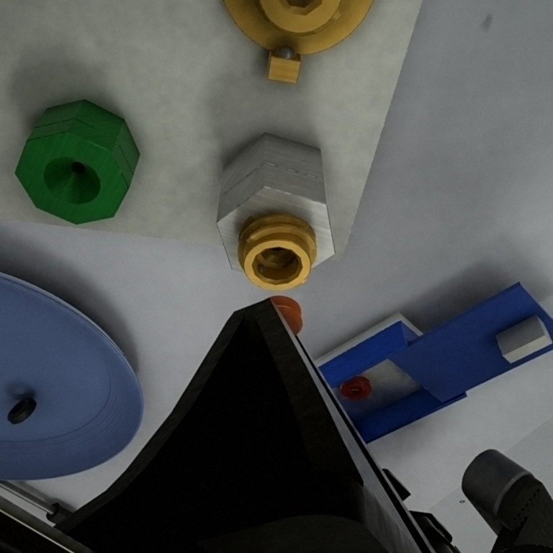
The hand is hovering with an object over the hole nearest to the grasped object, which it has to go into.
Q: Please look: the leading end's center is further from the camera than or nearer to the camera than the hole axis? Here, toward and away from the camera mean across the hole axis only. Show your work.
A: Leading end at (277, 309), hole at (277, 266)
Gap along the axis ≈ 22.8 mm
Pushed straight in, it lands at (277, 253)
Its miss has a component of 13.0 px nearer to the camera
Scale that way ≈ 2.62 px/mm
Offset = 13.0 / 2.62 = 5.0 mm
Answer: Nearer
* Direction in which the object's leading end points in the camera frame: [-0.05, -0.65, 0.76]
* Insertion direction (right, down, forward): [0.00, -0.67, 0.74]
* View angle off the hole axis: 41°
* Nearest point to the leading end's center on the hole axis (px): (277, 322)
